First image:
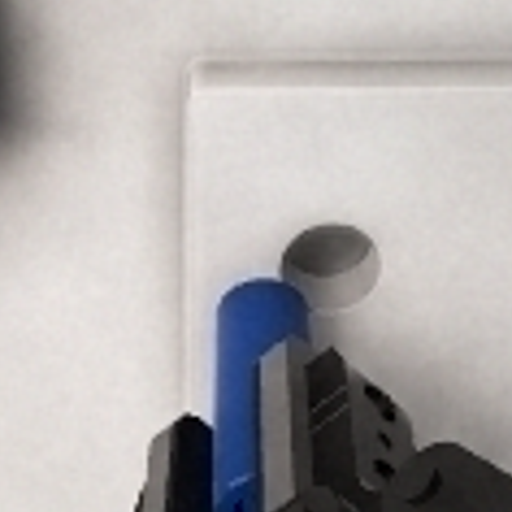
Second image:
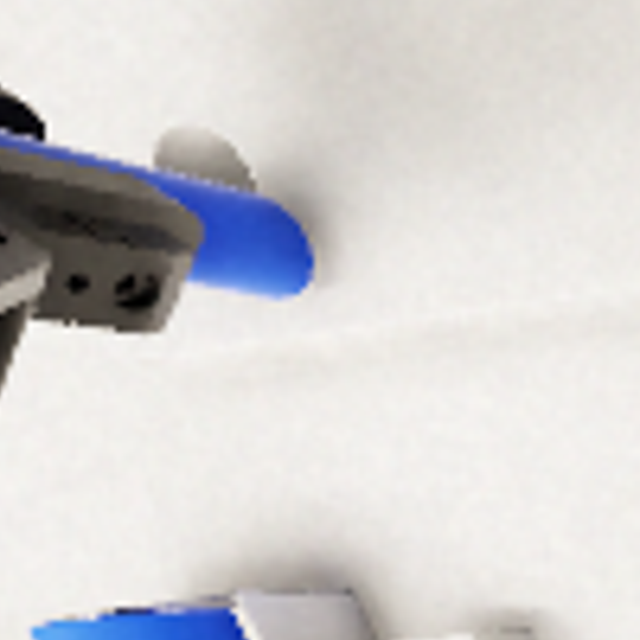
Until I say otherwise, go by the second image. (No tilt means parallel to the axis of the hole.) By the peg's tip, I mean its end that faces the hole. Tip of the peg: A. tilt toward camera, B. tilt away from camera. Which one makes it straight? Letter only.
A

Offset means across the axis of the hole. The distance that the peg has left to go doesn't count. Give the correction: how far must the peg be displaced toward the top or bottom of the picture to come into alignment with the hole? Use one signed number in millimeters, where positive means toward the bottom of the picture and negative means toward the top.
-8.6 mm

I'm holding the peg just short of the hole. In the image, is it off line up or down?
down

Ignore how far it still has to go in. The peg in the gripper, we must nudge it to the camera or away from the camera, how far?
Away from the camera, 10.5 mm.

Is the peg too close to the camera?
Yes.
